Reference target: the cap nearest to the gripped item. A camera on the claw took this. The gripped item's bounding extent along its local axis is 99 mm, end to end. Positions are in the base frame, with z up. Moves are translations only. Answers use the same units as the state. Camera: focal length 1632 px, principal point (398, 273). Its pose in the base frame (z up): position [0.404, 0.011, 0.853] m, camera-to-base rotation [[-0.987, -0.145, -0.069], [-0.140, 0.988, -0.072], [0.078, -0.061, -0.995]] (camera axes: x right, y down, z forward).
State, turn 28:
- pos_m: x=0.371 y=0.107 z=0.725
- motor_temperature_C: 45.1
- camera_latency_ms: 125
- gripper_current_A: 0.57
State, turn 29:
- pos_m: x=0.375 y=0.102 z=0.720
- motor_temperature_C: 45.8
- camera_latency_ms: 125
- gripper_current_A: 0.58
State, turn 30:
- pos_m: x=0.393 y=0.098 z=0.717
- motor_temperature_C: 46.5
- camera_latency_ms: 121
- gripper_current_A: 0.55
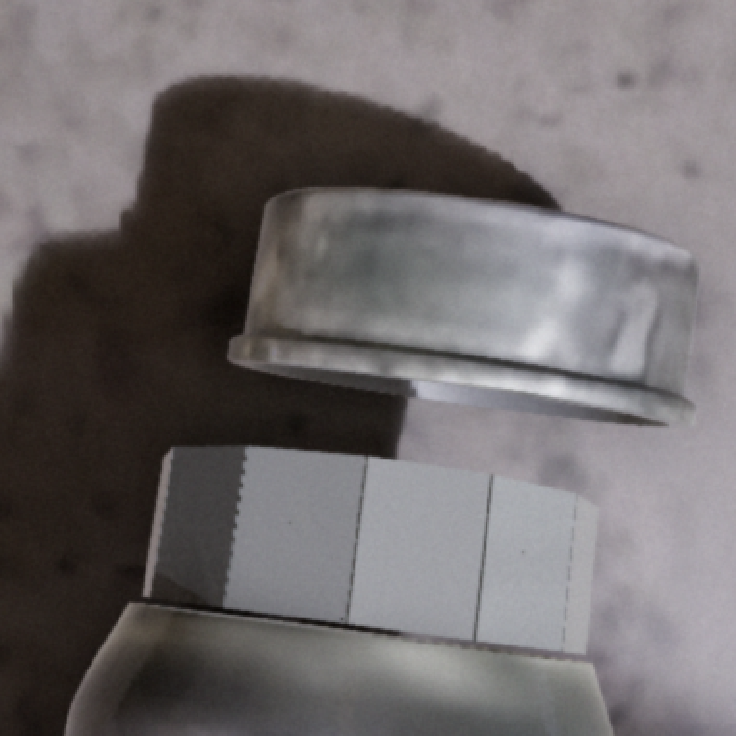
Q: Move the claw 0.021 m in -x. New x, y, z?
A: x=0.372 y=0.098 z=0.717
